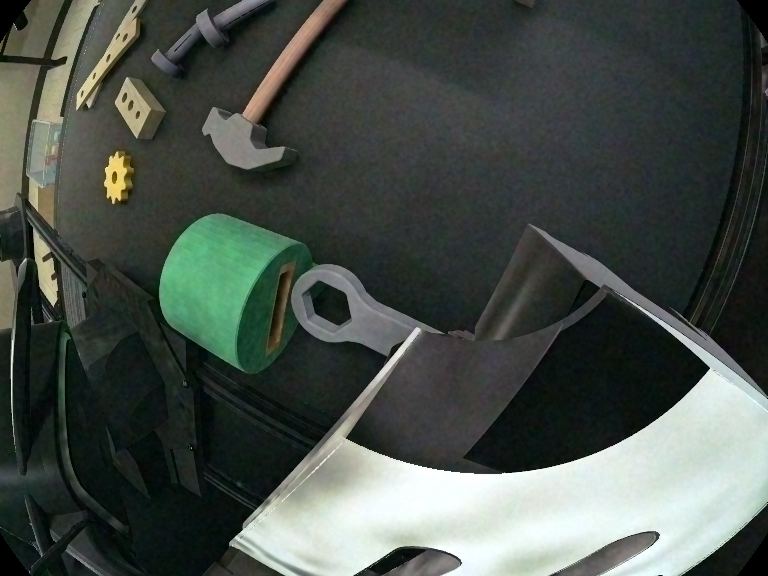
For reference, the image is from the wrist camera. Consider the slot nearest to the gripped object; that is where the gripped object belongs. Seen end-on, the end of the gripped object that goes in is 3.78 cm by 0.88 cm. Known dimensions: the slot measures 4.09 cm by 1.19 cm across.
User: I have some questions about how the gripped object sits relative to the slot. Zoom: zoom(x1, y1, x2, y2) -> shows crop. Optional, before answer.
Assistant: zoom(260, 170, 450, 360)
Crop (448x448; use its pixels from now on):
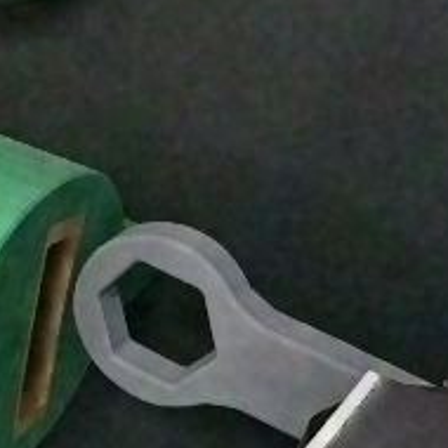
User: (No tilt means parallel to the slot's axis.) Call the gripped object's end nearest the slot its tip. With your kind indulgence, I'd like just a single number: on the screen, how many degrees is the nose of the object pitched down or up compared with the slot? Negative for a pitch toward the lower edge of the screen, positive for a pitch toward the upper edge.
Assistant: +3°
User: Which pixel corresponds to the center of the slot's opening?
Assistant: (45, 331)
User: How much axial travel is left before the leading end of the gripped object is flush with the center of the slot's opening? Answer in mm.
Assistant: 1.7 mm
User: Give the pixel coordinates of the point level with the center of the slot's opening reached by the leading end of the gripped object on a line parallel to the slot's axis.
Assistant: (77, 276)
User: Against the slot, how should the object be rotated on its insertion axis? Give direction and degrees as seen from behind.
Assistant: Clockwise 7°
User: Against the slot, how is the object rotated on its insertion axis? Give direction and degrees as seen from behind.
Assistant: Anticlockwise 7°
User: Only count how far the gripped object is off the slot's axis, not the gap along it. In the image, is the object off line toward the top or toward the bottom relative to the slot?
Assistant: Toward the top
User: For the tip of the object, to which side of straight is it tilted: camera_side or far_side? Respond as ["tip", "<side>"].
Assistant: ["tip", "camera_side"]
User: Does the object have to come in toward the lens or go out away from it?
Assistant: in
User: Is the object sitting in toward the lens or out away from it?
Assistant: out
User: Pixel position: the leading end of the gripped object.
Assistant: (84, 279)
